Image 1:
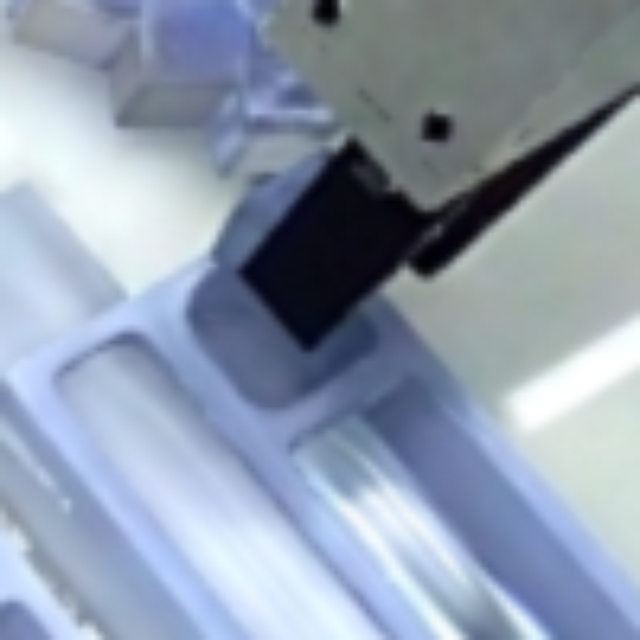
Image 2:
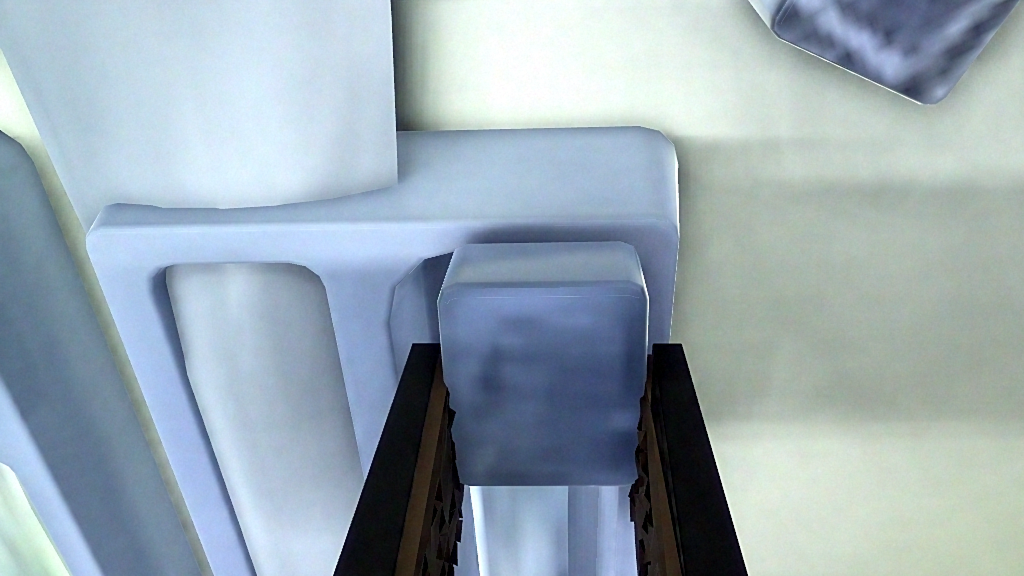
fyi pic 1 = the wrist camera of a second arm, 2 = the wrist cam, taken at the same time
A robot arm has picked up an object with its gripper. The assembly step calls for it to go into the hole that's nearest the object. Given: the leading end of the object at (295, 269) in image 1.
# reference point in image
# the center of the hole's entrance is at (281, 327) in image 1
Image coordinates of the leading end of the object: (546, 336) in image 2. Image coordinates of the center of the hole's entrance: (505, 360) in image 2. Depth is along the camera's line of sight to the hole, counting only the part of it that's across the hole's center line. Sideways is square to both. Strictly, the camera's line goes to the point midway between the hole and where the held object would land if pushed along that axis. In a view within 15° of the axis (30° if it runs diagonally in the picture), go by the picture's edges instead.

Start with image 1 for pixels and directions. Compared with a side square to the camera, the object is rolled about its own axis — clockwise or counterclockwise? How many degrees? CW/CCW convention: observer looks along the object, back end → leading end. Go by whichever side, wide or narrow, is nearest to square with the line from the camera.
Clockwise, 24 degrees
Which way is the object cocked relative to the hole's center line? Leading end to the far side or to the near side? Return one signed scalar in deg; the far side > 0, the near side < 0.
-2
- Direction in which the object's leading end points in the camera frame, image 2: [0.05, -0.39, 0.92]
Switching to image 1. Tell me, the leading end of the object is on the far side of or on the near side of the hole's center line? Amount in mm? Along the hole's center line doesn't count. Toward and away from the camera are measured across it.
Far side, 9.0 mm
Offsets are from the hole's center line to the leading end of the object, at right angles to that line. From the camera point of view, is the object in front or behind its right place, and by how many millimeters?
Behind, 9.0 mm
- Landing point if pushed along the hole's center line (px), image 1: (279, 285)
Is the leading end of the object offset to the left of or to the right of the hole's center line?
Left
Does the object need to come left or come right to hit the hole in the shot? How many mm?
Right, 7.5 mm
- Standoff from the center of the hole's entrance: 5.8 mm
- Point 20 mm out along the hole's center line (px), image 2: (500, 447)
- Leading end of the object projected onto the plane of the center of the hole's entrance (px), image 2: (546, 313)
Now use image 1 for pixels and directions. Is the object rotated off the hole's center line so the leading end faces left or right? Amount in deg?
Right, 11 degrees
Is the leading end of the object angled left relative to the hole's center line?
No
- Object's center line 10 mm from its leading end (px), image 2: (545, 367)
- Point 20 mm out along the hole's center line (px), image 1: (337, 271)
